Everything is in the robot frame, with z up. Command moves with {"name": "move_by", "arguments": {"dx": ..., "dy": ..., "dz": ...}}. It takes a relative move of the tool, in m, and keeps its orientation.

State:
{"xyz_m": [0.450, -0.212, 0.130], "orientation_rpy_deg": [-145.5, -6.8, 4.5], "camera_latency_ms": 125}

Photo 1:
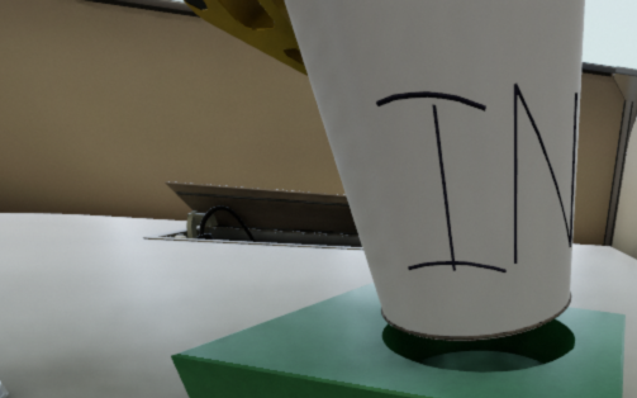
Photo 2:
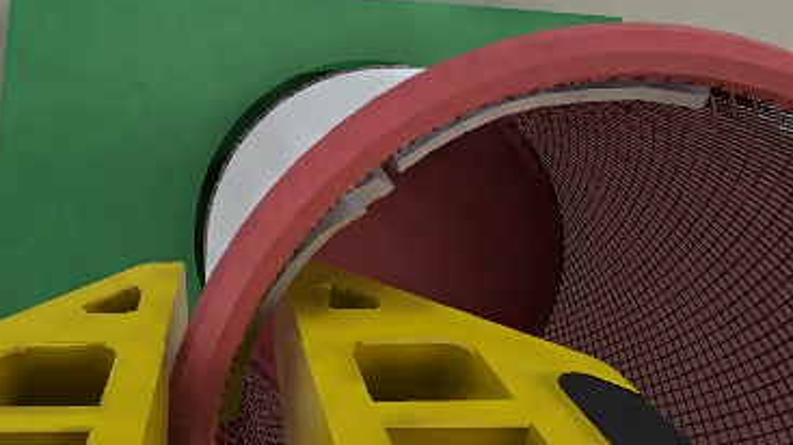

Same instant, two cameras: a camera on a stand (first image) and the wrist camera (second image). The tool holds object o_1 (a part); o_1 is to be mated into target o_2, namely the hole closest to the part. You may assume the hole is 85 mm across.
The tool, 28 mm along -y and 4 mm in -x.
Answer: {"name": "move_by", "arguments": {"dx": -0.004, "dy": -0.028, "dz": 0.000}}
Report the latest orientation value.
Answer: [-145.5, -6.8, 4.5]
